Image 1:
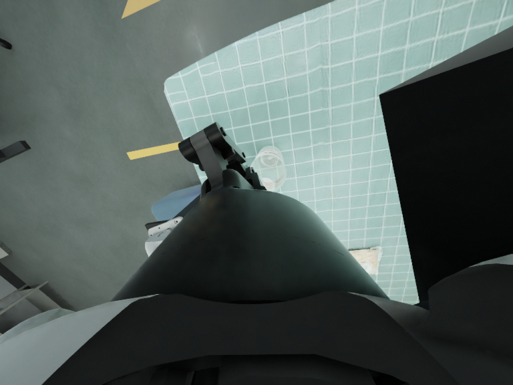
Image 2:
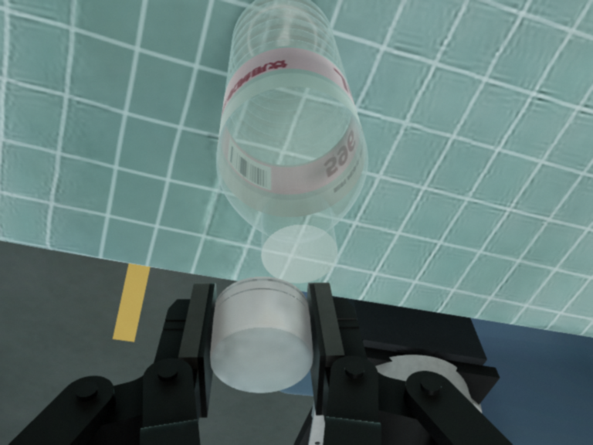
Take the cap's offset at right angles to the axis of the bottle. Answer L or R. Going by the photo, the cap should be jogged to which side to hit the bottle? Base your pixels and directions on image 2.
R
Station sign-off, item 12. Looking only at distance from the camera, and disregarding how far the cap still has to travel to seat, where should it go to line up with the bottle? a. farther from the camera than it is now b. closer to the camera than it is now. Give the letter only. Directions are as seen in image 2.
b
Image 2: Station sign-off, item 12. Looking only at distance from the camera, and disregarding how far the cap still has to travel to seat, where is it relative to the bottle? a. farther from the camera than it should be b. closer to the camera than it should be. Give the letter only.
a
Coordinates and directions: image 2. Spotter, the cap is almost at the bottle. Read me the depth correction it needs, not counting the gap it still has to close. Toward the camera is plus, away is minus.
+9.0 mm
